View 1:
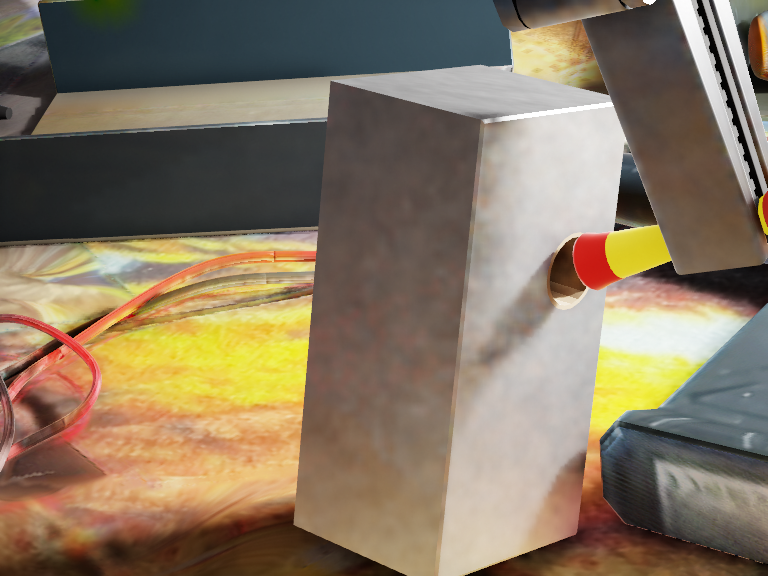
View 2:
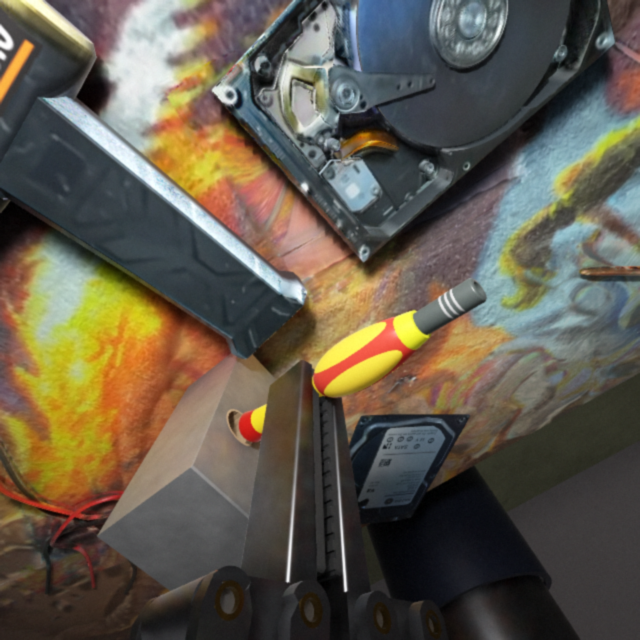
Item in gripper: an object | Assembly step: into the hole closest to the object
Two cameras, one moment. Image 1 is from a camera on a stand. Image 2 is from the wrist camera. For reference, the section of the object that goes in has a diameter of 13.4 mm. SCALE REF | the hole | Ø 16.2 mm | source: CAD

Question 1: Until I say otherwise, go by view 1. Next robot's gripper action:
Swing the object's back end 27° down in the image, pivoting on its leading end. Shift the object 3 mm down in the image and 2 mm away from the camera. Then guide it straight in.

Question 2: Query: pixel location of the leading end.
(585, 263)

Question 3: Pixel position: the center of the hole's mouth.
(571, 271)

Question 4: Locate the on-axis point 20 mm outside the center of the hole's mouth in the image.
(641, 292)

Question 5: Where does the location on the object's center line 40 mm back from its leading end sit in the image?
(737, 223)

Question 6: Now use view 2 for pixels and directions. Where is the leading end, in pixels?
(250, 427)

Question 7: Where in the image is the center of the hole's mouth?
(241, 427)

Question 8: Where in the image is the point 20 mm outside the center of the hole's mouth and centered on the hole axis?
(276, 401)

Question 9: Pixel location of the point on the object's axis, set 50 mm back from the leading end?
(326, 382)

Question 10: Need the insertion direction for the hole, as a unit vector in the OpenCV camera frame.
[-0.78, 0.60, 0.16]

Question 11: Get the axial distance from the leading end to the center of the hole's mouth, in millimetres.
5 mm

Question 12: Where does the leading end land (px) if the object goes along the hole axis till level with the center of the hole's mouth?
(242, 433)

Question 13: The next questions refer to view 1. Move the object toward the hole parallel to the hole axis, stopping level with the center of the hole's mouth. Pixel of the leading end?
(569, 258)

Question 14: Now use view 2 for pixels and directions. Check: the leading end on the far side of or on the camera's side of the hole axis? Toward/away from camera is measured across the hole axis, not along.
camera's side

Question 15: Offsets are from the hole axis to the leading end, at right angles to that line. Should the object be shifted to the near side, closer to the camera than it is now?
No

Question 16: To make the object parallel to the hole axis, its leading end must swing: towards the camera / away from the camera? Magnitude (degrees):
towards, 26°
